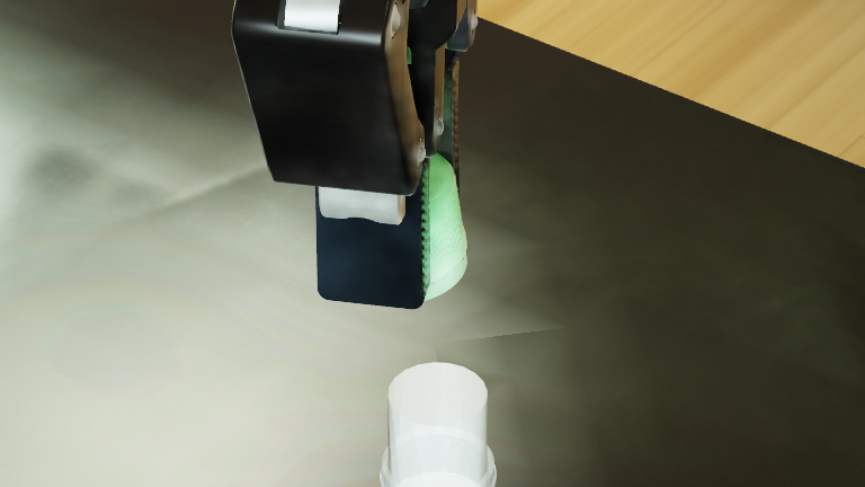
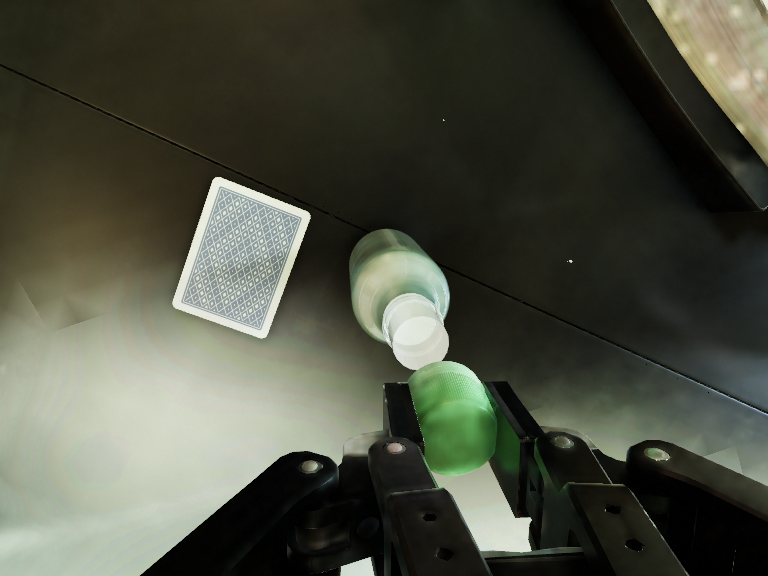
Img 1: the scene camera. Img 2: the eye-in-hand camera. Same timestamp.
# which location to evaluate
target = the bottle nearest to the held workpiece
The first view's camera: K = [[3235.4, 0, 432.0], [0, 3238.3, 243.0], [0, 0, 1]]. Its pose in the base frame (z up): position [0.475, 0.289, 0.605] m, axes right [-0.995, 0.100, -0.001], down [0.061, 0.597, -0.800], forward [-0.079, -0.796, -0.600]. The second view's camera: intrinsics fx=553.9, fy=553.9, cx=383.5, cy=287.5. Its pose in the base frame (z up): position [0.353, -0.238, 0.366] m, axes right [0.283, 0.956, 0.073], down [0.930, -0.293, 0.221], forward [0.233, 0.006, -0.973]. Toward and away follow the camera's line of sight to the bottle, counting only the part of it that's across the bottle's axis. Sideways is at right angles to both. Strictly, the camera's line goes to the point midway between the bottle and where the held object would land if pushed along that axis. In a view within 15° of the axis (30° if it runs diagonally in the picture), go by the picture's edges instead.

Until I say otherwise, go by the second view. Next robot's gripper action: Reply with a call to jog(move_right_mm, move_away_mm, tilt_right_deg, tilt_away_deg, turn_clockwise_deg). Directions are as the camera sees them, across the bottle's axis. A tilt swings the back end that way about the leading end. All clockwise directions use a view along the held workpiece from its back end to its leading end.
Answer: jog(0.5, -6.5, 3, -7, 0)
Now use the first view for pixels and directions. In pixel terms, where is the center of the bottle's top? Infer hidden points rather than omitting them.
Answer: [437, 393]
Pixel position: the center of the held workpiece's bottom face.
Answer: [405, 269]
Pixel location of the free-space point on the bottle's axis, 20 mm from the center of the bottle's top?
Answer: [437, 318]
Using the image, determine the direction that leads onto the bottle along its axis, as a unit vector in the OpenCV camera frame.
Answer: [0.00, 0.80, 0.60]
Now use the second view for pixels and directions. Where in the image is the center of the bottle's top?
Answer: [420, 343]
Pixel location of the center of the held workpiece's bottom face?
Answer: [441, 396]
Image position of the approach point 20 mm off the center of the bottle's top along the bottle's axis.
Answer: [429, 362]
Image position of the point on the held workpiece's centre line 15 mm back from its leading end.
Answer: [450, 424]
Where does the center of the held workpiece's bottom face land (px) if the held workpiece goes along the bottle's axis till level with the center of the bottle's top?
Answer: [426, 359]
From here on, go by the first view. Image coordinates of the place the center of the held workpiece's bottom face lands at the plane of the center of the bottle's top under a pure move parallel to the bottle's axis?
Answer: [406, 396]
